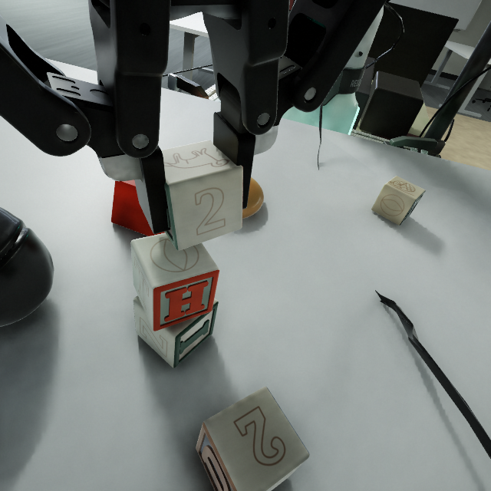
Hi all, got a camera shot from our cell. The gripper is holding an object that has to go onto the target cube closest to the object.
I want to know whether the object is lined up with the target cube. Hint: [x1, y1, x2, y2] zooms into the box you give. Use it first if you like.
[70, 110, 310, 350]
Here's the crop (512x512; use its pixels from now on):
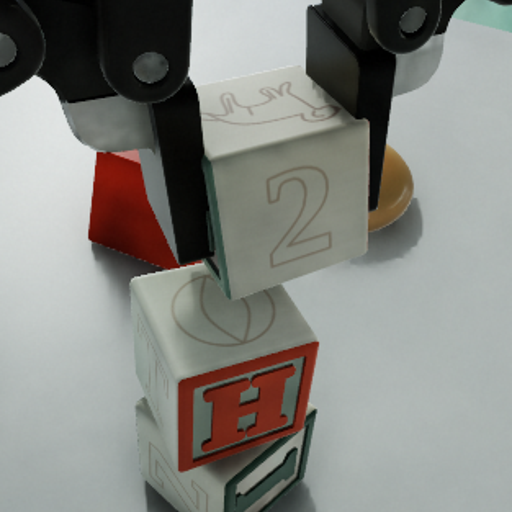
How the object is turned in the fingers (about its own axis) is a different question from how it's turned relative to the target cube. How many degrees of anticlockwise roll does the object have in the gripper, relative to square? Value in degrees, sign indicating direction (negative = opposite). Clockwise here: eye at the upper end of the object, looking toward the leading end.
+3
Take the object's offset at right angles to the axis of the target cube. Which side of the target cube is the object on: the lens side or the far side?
the far side
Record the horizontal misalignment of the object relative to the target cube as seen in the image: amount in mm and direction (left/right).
8.5 mm right
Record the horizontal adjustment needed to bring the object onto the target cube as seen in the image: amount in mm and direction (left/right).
8.5 mm left
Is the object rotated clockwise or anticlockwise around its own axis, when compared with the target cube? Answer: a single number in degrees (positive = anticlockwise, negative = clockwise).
+1
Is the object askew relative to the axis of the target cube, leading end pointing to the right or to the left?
right
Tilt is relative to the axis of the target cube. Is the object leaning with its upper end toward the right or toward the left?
Its upper end is leaning toward the left.
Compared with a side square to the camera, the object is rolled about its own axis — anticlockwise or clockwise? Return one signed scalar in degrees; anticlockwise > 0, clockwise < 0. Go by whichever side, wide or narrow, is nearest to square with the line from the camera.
+22
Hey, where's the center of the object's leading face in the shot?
(271, 240)
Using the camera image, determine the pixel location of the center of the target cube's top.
(224, 307)
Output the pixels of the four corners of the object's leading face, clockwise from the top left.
(176, 225), (305, 188), (370, 255), (229, 305)
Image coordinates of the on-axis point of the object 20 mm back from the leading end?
(263, 156)
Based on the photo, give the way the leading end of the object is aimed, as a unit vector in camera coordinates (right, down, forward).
[-0.02, 0.76, 0.65]
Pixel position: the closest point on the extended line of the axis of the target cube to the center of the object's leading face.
(225, 275)
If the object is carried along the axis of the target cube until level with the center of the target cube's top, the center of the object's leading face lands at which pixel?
(267, 271)
